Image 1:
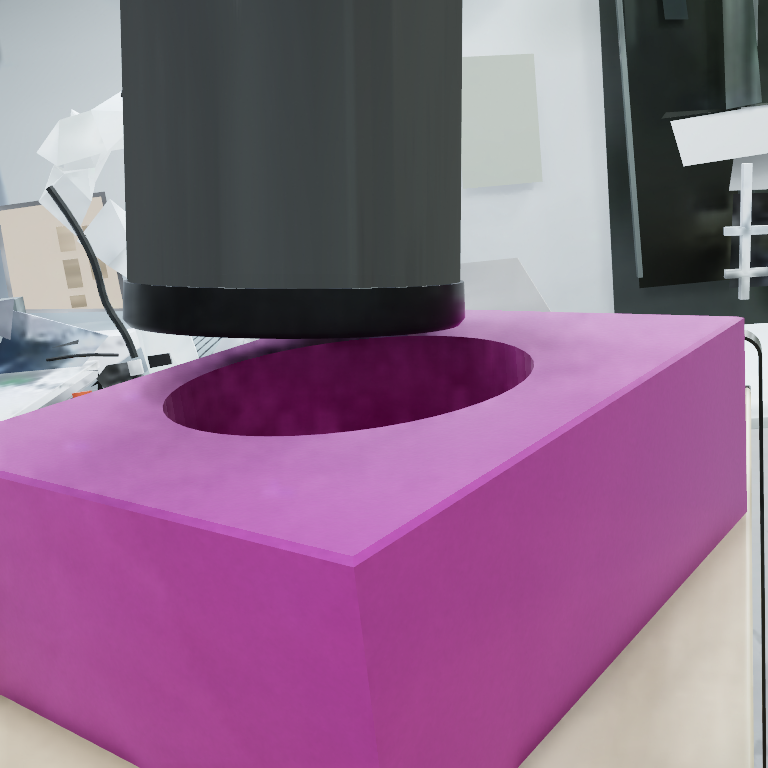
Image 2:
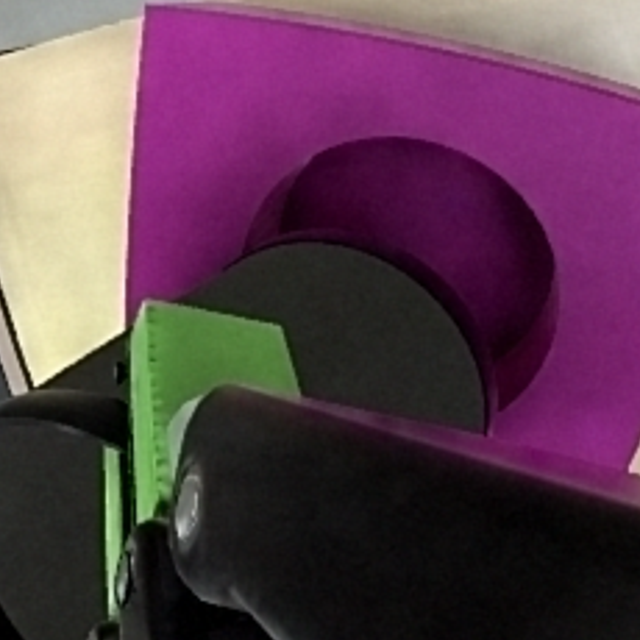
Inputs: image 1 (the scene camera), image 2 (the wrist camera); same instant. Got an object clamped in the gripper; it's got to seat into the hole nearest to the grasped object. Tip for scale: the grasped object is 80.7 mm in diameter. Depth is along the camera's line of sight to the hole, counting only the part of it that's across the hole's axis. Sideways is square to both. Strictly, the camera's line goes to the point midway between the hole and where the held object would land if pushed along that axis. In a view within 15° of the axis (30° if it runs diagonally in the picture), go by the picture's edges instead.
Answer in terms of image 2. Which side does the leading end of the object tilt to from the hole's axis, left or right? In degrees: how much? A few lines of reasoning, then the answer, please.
Leading end at (339, 384)
10 mm back along its center line: (324, 401)
If it were straight, that would be at (329, 404)
The difference has a component of 6.3 px left
At about 4.16 px/mm, that's 6.3 / 4.16 = 1.5 mm
Its rear end leans asin(1.5 / 10) = 9° that way, so its leading end points right
So: Right, 9°
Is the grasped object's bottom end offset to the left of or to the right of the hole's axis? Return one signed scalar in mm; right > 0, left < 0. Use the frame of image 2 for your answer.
-3.7
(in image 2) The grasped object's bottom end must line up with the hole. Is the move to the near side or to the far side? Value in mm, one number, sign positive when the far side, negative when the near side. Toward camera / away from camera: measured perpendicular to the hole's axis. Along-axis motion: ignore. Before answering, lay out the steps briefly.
Image 2: leading end at (339, 384), hole at (394, 299)
Image 1: leading end at (296, 321), hole at (348, 377)
Let g be the gap along the axis, d the offset away from image 2's camera, and s the offset to the right in image 2
s ≈ -3.7 mm
In image 2 it looks 25.2 mm out along the axis: 0.4 g + 0.92 d + 0.02 s = 25.2
In image 1 it looks 14.8 mm out along the axis: 0.97 g + 0.19 d - 0.14 s = 14.8
Solving: g = 10.2 mm, d = 23.0 mm
So: -23.0
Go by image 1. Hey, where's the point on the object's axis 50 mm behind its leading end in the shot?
(294, 107)
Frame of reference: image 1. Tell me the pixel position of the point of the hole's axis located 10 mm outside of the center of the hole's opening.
(343, 333)
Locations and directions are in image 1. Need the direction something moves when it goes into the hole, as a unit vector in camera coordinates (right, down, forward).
[0.11, 0.96, 0.25]
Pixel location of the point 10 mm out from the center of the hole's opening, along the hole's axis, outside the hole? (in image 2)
(388, 314)
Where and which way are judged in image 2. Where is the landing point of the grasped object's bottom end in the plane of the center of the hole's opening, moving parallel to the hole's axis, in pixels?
(348, 366)
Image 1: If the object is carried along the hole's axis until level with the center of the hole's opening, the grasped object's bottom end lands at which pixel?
(302, 362)
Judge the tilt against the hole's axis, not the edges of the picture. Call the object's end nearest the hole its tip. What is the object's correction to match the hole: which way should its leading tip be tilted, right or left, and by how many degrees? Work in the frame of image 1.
Right, 7 degrees
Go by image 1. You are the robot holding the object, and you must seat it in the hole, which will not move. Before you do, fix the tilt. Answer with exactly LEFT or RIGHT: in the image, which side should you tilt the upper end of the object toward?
LEFT
